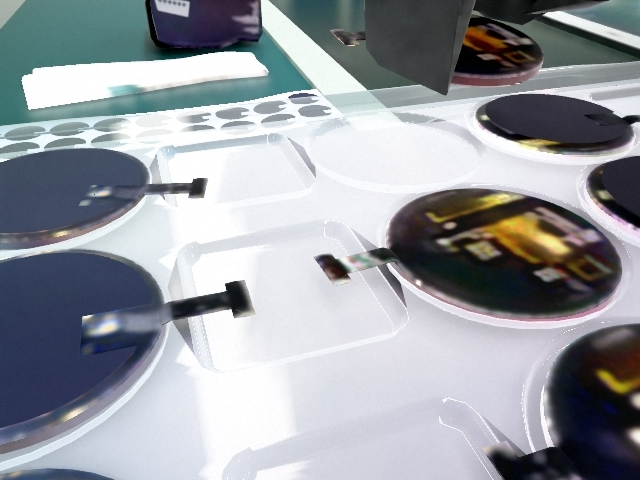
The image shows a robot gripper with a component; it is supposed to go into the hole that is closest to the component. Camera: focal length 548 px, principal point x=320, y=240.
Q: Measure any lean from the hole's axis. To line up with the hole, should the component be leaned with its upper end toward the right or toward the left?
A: Its upper end should be leaned toward the left.

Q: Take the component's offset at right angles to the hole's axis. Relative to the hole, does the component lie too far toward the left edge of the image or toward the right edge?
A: It lies too far toward the right edge.

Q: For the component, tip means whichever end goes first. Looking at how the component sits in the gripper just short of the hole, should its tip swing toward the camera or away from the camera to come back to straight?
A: Its tip should swing 6° toward the camera.

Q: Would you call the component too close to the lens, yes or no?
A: No

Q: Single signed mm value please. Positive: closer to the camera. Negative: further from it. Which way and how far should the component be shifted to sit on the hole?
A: 8.4
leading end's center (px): x=451, y=49
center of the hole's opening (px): x=394, y=143
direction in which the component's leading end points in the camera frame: [-0.09, 0.76, 0.65]
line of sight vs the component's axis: 70°
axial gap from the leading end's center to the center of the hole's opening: 23.9 mm
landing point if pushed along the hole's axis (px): x=440, y=135
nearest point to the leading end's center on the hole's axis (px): x=401, y=55
